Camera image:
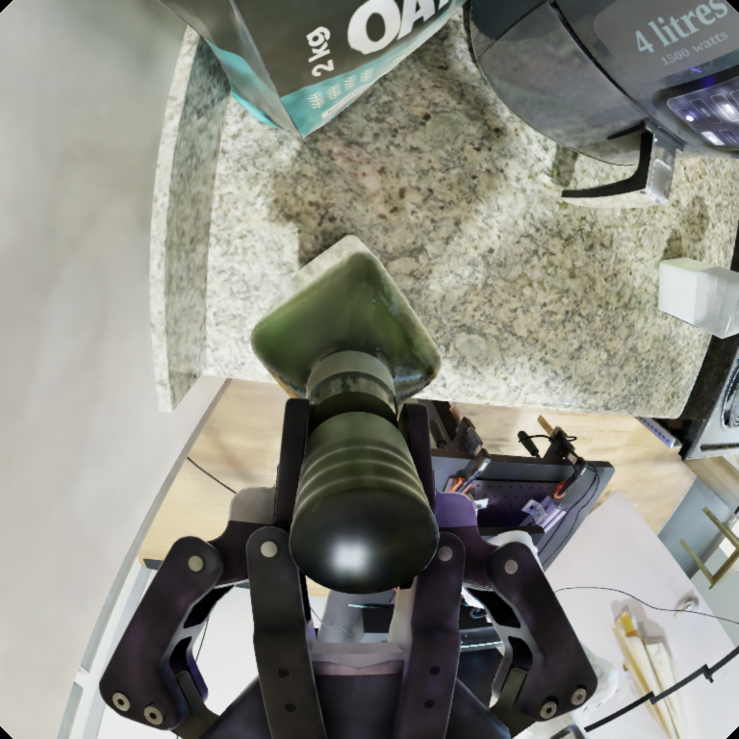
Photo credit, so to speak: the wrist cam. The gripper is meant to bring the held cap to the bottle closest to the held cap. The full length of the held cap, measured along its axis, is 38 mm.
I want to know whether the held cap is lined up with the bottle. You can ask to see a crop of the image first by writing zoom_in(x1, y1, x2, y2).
zoom_in(240, 360, 510, 630)
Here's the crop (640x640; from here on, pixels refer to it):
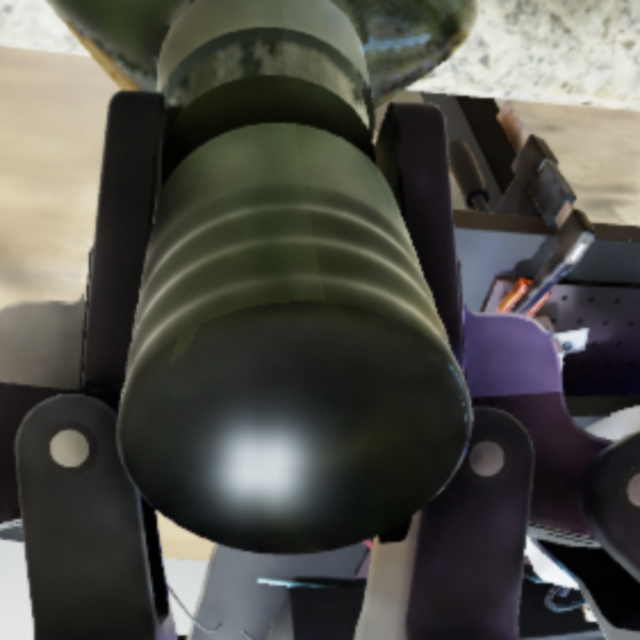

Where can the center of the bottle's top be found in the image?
(268, 171)

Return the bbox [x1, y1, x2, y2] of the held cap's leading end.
[152, 122, 398, 336]

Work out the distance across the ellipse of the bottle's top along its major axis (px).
218

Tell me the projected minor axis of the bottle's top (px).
179

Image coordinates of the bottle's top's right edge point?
(377, 163)

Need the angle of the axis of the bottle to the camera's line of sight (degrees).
34

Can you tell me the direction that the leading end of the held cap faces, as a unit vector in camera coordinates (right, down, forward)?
[-0.08, -0.26, 0.96]

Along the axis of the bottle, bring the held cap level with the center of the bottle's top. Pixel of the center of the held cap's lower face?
(274, 208)

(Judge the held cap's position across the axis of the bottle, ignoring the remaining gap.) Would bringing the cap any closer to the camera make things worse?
No

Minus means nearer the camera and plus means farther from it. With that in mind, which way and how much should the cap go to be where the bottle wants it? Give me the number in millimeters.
-5.9 mm

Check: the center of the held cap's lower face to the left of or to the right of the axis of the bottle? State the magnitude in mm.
0.4 mm right

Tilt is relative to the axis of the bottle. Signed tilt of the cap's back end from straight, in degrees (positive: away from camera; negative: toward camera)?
-9°

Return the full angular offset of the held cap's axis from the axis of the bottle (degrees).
9
